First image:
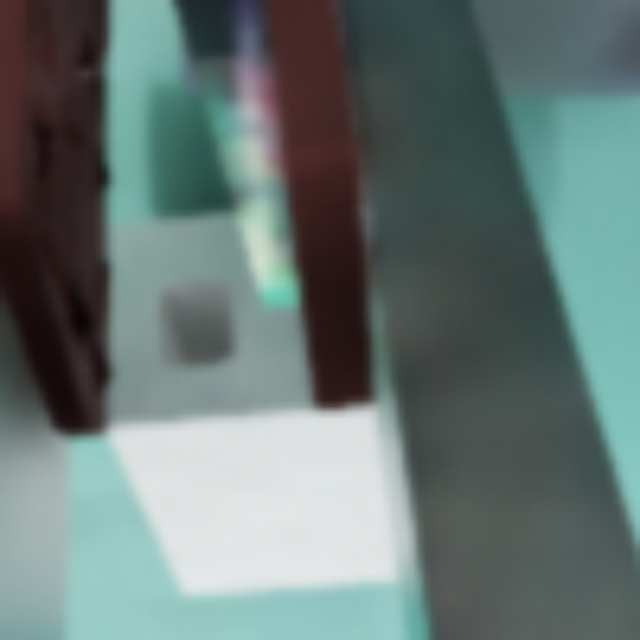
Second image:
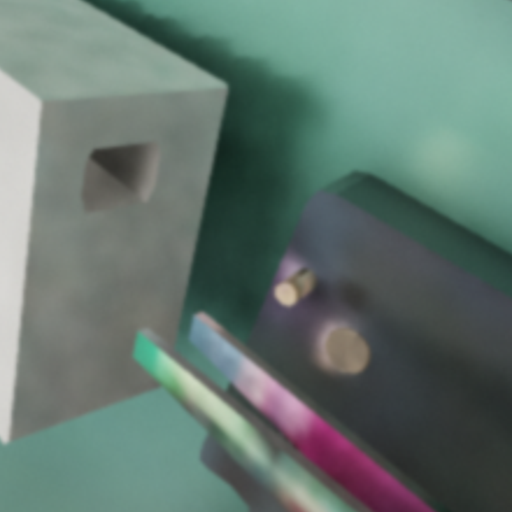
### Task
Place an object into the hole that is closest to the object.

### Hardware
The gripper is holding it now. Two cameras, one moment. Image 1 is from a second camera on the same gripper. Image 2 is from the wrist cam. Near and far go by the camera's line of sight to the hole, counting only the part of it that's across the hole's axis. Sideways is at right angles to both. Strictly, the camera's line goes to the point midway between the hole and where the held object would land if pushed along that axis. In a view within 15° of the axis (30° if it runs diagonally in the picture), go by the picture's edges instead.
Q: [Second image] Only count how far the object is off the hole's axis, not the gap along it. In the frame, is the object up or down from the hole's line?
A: It's down from the line in the frame.
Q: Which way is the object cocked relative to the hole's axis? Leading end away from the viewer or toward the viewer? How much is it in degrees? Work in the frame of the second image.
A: Toward, 1°
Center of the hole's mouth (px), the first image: (196, 323)
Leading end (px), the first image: (279, 268)
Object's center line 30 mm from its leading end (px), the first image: (241, 78)
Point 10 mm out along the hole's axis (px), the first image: (182, 277)
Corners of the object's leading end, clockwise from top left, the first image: (259, 232), (293, 229), (299, 305), (264, 308)
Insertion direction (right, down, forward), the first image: [0.18, 0.59, 0.79]
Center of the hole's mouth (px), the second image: (121, 177)
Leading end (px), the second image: (168, 333)
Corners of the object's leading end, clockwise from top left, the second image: (137, 330), (202, 310), (196, 336), (132, 357)
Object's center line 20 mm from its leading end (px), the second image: (306, 456)
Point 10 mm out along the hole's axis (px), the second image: (176, 219)
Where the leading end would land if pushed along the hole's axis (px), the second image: (88, 260)
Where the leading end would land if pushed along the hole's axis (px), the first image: (294, 339)
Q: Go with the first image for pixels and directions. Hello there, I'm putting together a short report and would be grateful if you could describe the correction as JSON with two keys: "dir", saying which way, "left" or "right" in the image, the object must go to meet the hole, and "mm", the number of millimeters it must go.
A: {"dir": "left", "mm": 9.3}
